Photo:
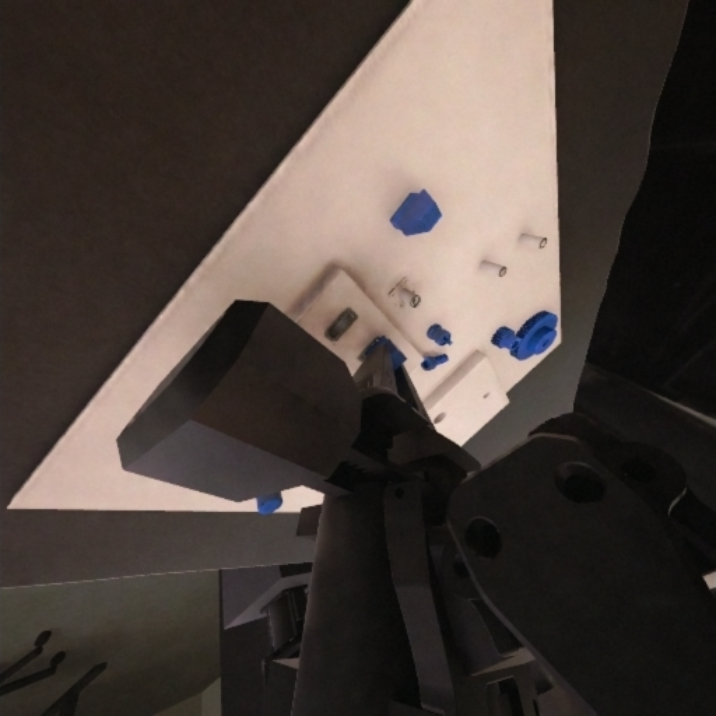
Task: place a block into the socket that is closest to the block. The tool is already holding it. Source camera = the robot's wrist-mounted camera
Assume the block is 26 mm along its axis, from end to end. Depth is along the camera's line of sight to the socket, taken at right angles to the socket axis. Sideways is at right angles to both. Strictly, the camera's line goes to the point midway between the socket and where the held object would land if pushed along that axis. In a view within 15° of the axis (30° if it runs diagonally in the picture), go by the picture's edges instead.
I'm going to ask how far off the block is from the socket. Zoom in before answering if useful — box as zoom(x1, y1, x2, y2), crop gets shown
zoom(310, 270, 450, 410)
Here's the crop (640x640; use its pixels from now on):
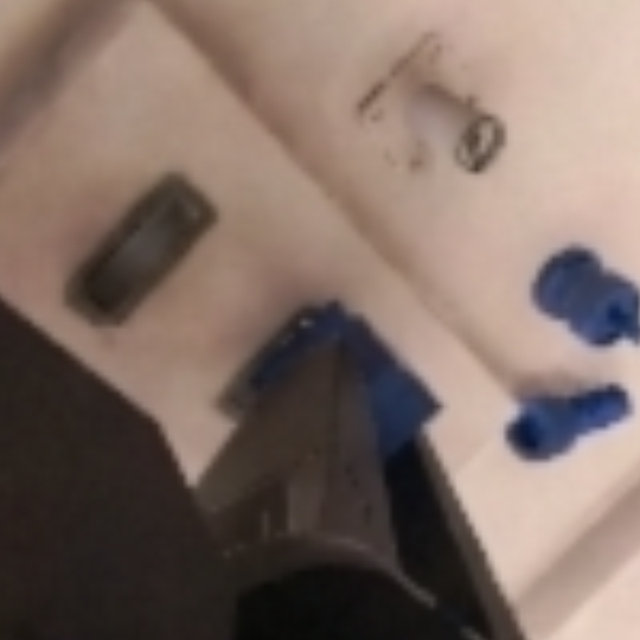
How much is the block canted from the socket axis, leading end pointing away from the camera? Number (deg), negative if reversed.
13
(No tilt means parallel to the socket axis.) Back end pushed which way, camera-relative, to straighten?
Away from the camera.
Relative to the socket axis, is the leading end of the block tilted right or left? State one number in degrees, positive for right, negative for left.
6
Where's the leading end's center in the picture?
(311, 351)
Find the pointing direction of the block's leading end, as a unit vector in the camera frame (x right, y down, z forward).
[-0.23, -0.49, 0.84]
